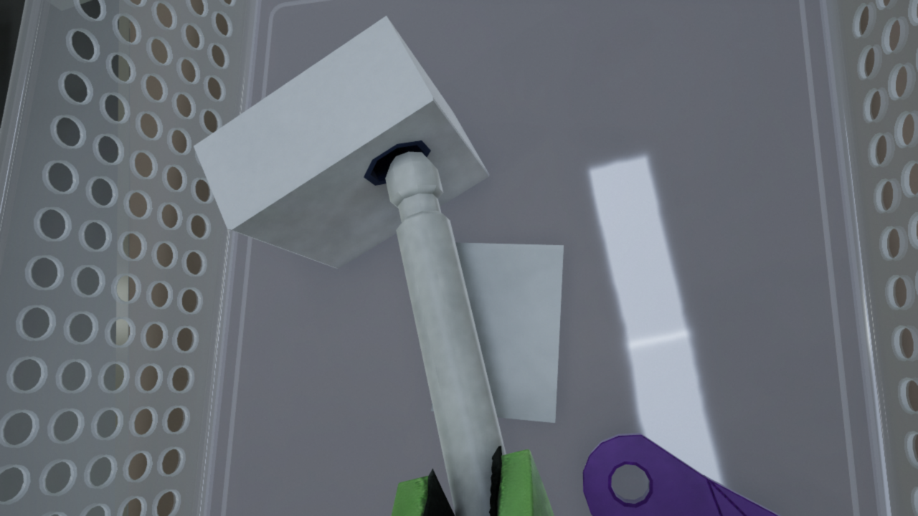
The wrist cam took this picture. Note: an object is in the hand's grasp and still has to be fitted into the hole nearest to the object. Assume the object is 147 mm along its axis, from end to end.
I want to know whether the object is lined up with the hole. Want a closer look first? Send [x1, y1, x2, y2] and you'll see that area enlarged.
[250, 50, 520, 320]
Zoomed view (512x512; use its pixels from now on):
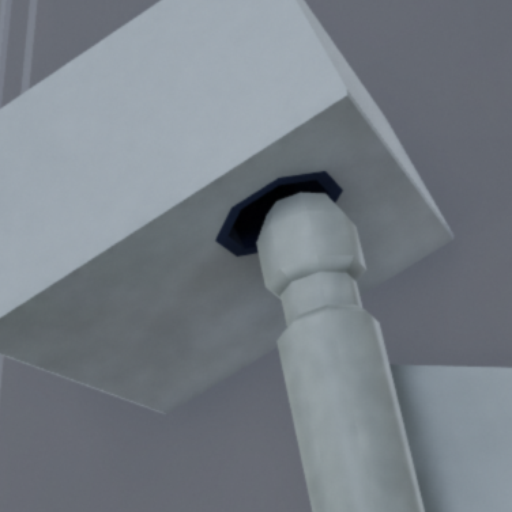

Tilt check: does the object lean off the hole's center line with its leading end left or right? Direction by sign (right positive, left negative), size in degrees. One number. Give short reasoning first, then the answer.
Leading end at (300, 207)
30 mm back along its center line: (349, 424)
If it were straight, that would be at (405, 404)
The difference has a component of 59.3 px left
At about 8.26 px/mm, that's 59.3 / 8.26 = 7.2 mm
Its rear end leans asin(7.2 / 30) = 14° that way, so its leading end points right
=> 14

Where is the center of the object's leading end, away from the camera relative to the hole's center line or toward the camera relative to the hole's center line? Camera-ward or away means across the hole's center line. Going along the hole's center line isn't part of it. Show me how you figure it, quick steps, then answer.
Leading end at (300, 207), hole at (280, 215)
Gap along the axis ≈ 1.8 mm
Pushed straight in, it lands at (294, 196)
Its miss has a component of 9.6 px toward the camera
Scale that way ≈ 3.61 px/mm
Offset = 9.6 / 3.61 = 2.7 mm
=> toward
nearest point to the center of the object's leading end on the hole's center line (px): (285, 226)
